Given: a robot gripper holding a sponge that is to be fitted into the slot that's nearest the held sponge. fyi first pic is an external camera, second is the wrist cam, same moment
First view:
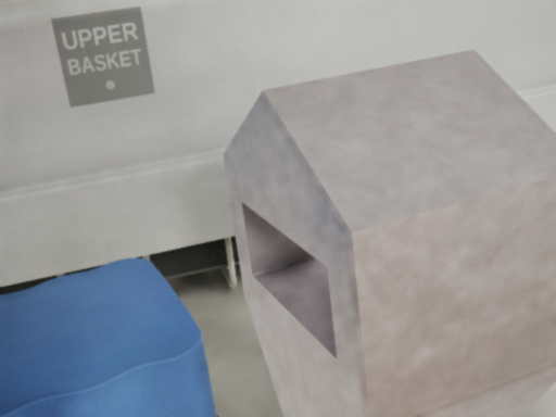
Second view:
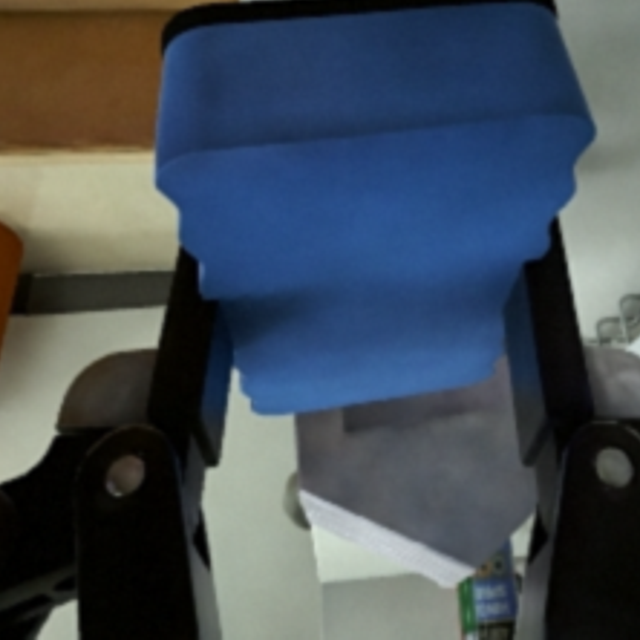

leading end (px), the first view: (184, 336)
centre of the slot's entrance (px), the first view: (284, 272)
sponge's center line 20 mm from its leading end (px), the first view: (88, 368)
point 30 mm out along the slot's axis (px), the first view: (164, 305)
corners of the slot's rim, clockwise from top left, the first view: (241, 201), (326, 266), (337, 359), (252, 275)
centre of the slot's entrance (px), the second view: (441, 371)
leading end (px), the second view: (371, 352)
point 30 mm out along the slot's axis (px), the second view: (453, 335)
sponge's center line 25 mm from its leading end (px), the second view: (372, 311)
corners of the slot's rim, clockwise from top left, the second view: (335, 344), (529, 316), (550, 400), (344, 433)
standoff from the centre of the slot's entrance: 30.2 mm
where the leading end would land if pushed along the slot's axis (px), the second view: (369, 387)
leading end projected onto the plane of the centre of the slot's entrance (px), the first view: (316, 296)
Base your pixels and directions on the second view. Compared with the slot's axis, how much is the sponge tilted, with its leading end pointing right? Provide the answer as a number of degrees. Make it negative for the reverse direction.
1
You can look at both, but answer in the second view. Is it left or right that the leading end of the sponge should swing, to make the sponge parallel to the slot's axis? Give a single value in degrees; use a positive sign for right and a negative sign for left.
-1
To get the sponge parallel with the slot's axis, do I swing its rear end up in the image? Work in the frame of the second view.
no
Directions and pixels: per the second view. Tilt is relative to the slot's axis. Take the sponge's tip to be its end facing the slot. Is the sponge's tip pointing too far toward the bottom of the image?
Yes
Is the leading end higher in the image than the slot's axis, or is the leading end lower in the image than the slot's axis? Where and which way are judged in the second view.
lower
